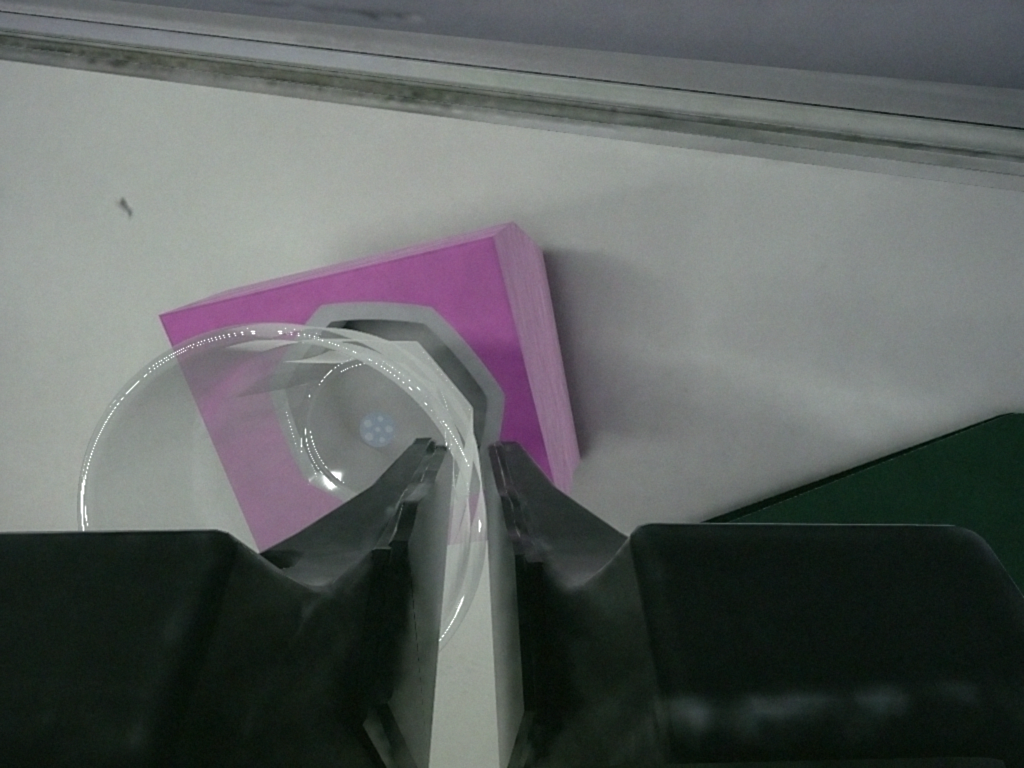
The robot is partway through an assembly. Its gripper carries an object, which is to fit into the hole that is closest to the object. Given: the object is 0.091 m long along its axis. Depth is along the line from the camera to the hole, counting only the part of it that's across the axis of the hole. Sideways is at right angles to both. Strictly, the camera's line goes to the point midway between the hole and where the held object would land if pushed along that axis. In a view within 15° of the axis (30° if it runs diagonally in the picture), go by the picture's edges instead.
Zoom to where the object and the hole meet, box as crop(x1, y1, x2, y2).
crop(60, 120, 650, 710)
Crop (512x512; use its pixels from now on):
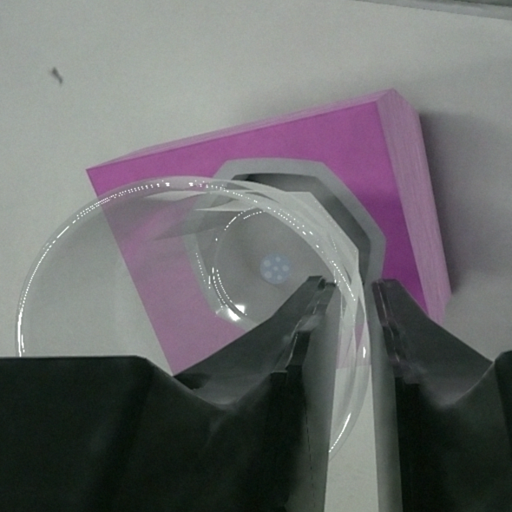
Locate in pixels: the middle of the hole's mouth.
(282,256)
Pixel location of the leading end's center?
(276,267)
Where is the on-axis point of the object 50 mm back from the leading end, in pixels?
(240,305)
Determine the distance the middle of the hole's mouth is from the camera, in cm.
23.1 cm
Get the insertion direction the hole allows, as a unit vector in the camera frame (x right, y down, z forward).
[0.15, -0.34, 0.93]
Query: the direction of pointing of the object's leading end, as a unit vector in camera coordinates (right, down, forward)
[0.01, -0.16, 0.99]
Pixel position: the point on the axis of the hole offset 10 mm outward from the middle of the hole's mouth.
(274,266)
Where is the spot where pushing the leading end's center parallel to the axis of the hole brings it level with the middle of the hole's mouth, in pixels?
(283,258)
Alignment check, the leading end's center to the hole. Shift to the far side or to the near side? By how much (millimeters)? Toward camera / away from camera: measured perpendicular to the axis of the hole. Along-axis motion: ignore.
Near side, 0.4 mm
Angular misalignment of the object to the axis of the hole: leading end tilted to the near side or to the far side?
Far side
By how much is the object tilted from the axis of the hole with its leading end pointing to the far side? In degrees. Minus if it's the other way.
13
